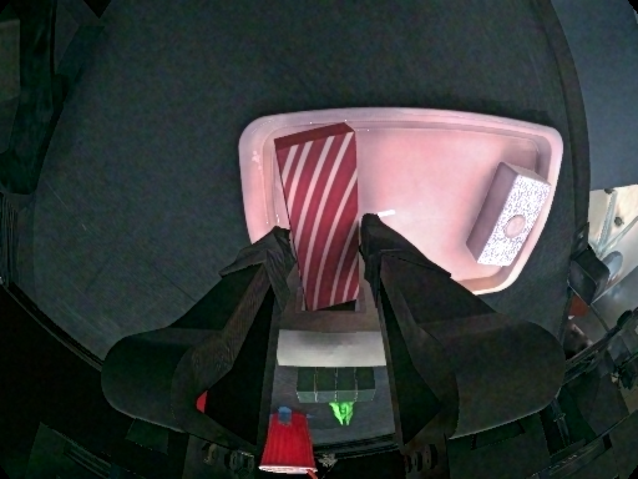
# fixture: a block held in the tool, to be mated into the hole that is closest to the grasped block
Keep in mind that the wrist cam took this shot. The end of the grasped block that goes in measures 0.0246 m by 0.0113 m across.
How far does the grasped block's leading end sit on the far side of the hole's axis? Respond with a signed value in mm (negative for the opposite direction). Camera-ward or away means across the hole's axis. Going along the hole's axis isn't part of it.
0

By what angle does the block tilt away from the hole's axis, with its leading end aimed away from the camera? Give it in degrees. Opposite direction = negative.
2.4

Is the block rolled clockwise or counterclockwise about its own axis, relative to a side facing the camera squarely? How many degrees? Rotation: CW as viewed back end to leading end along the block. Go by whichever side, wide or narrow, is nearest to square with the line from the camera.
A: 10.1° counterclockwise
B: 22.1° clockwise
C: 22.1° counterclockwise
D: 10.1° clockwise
A

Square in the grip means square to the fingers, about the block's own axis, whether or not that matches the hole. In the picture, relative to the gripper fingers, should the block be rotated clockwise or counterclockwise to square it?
It should be rotated clockwise.

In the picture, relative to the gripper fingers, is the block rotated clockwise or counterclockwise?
It's rotated counterclockwise.

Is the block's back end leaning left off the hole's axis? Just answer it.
Yes

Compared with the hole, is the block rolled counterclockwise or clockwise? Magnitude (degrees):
Counterclockwise, 14.8°

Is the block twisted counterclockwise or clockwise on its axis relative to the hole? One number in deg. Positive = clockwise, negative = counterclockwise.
-14.8

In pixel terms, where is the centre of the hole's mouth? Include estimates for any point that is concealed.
(330, 300)

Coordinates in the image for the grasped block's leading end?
(330, 296)

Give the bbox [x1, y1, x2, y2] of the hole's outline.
[301, 289, 360, 311]

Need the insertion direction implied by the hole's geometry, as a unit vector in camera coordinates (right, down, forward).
[0.00, 0.81, 0.59]

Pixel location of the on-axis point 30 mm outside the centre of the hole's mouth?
(332, 251)

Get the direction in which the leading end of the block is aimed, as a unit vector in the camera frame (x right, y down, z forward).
[0.11, 0.78, 0.61]

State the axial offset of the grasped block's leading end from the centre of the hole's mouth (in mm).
2 mm

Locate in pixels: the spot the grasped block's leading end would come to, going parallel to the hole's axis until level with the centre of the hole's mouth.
(330, 299)
